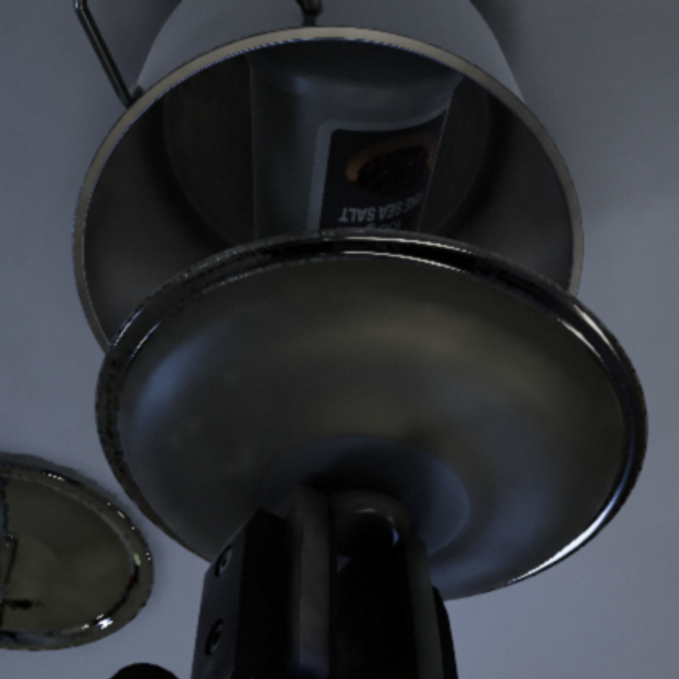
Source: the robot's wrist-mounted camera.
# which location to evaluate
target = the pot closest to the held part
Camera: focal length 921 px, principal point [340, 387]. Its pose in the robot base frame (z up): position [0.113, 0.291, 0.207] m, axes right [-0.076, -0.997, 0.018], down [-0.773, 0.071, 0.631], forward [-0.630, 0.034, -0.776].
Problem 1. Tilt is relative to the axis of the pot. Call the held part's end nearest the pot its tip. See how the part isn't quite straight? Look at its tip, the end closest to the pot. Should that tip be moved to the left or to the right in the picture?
Left
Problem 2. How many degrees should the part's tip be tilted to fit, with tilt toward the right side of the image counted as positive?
-5°
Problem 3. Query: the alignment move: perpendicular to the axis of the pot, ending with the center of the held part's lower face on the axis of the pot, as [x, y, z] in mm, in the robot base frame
[18.6, 4.8, 0.0]
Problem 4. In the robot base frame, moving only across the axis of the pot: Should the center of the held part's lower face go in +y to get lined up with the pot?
yes
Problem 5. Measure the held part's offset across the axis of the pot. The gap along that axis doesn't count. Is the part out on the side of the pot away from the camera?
Yes
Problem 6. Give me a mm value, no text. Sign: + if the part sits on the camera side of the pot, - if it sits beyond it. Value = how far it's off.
-18.4
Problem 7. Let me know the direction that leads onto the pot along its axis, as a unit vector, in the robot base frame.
[0.00, 0.00, -1.00]
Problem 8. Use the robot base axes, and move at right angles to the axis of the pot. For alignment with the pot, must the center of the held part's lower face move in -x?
no
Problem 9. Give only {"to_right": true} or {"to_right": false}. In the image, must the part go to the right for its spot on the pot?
{"to_right": false}
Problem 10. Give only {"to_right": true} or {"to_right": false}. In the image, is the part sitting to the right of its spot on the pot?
{"to_right": true}
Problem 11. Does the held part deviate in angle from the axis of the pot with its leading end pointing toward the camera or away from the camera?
toward
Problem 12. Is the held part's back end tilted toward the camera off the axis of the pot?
no
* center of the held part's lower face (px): [366, 452]
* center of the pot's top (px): [329, 283]
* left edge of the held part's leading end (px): [101, 444]
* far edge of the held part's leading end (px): [371, 600]
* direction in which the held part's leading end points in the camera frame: [0.07, -0.70, 0.71]
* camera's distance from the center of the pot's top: 17.4 cm
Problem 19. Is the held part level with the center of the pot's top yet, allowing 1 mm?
no
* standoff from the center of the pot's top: 26.8 mm
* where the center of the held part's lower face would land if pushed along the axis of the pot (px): [360, 360]
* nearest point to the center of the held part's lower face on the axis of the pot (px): [330, 372]
